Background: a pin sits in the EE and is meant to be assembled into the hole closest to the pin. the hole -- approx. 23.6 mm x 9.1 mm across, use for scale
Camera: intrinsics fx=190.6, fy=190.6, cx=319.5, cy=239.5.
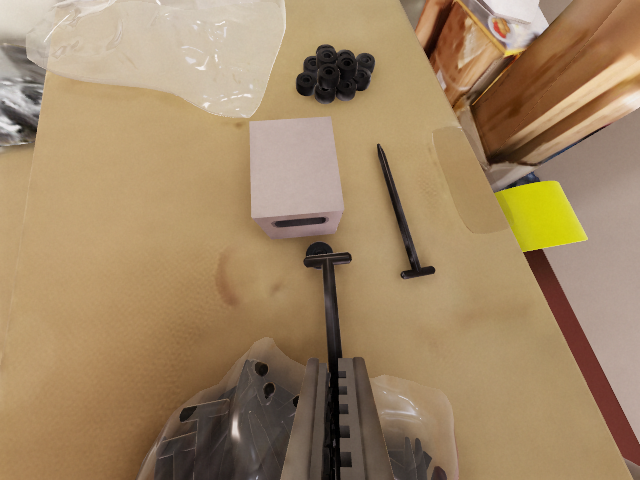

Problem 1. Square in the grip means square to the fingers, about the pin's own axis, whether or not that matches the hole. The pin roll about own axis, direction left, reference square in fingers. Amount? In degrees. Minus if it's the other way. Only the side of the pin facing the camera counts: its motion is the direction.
3
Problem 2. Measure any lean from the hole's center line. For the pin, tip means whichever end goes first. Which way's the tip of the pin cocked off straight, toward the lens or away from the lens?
Away
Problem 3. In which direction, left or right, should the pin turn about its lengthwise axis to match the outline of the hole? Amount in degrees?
right, 10°
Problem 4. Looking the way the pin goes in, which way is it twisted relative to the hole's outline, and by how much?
Counterclockwise, 10°
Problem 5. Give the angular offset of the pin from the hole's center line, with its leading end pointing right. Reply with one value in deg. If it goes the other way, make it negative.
2
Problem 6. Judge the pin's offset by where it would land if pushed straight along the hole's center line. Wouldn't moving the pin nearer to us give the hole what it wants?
No
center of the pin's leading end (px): (326, 254)
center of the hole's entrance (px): (300, 222)
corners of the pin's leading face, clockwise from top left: (302, 255), (350, 249), (350, 253), (305, 258)
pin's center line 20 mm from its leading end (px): (331, 305)
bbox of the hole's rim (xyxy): [273, 216, 326, 227]
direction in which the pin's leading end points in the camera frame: [-0.06, -0.92, 0.40]
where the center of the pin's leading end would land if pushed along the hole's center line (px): (322, 215)
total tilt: 10°
